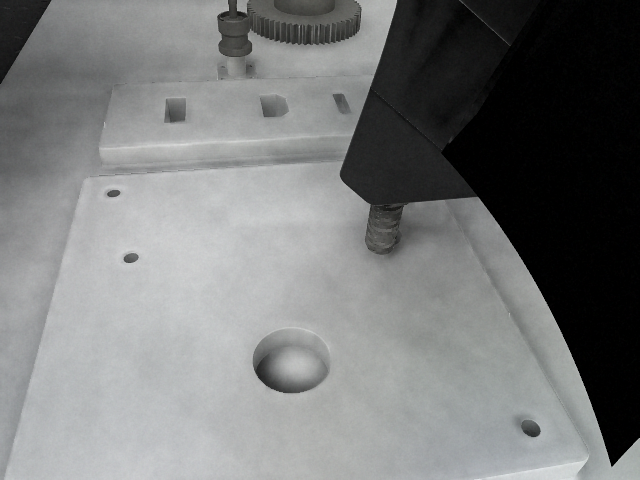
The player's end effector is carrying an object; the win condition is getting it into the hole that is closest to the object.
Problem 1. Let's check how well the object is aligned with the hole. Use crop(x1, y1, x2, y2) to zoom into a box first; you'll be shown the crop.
crop(300, 150, 440, 290)
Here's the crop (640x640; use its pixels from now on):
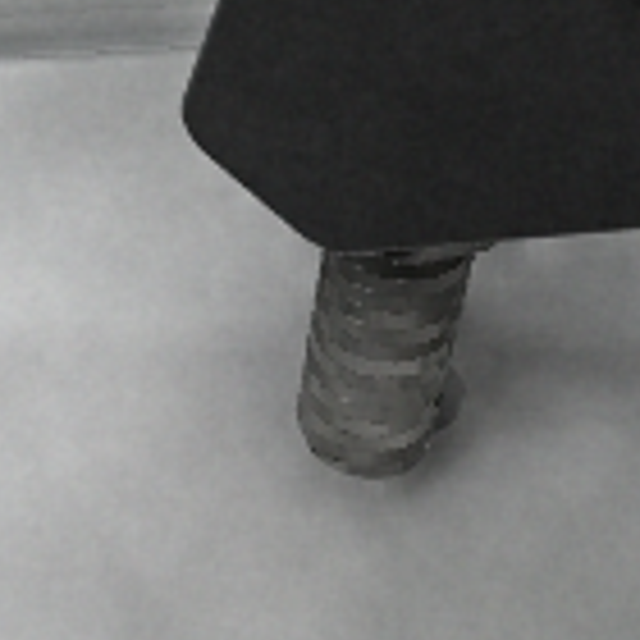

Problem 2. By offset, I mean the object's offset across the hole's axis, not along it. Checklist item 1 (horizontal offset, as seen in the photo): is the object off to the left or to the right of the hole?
Left

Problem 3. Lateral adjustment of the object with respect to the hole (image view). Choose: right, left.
Right

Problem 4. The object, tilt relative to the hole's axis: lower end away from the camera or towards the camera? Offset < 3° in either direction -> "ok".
Away

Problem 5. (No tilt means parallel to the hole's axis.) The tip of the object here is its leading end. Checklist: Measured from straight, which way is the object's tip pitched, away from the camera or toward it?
The tip is pitched 7.0° away from the camera.

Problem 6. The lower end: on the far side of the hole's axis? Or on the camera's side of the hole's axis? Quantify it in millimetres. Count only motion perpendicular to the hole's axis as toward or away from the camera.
7 mm to the camera's side

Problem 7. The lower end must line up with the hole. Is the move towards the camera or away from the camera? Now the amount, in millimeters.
7 mm away
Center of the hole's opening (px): (393, 386)
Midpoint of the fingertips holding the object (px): (336, 114)
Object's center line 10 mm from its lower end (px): (386, 311)
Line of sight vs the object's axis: 41.7°
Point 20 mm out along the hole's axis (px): (437, 121)
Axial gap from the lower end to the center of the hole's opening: 2 mm
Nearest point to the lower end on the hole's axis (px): (397, 359)
